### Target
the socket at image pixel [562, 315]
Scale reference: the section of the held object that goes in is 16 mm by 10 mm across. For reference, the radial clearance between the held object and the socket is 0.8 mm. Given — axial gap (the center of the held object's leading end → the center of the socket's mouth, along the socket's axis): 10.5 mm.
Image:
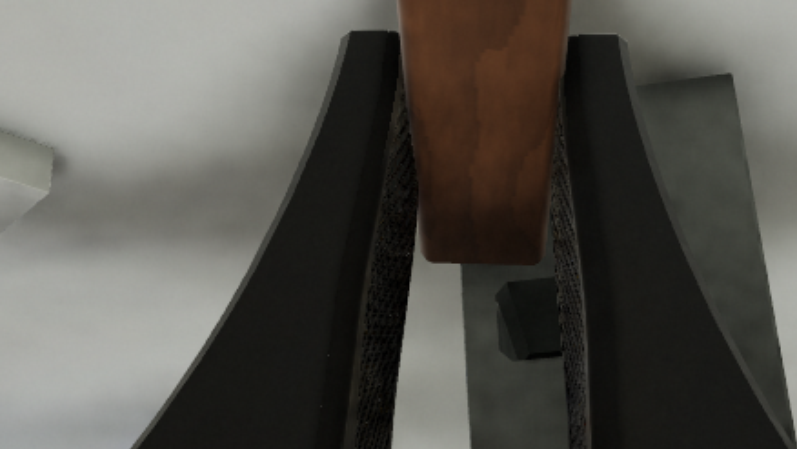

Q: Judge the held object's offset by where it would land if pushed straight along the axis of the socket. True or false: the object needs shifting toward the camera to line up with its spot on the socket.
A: True
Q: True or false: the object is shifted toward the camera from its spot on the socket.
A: False
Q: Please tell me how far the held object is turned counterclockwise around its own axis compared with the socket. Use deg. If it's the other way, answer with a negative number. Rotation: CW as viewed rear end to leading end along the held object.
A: -5
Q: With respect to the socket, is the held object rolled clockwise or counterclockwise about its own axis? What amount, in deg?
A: 5° clockwise
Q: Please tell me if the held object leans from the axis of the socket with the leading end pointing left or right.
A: left
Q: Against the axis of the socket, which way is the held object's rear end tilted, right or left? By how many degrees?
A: 8° right
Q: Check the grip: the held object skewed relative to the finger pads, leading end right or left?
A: left
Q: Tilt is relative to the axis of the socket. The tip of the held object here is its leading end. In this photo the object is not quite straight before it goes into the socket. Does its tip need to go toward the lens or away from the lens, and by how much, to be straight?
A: Toward the lens, 3°
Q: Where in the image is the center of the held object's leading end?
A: (483, 233)
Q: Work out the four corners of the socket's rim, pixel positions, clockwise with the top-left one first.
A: (494, 283), (624, 269), (634, 349), (500, 362)
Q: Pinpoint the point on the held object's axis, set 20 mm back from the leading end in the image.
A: (483, 161)
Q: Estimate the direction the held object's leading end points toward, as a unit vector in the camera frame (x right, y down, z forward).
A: [0.07, 0.44, 0.89]
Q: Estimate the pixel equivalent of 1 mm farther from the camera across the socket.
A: 6.9
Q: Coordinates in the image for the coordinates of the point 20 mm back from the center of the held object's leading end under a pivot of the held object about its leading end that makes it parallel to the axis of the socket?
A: (458, 159)
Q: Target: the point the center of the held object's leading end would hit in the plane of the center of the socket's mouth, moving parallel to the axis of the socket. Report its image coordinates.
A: (494, 267)
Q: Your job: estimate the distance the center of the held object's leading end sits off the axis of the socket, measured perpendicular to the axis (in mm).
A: 11.9
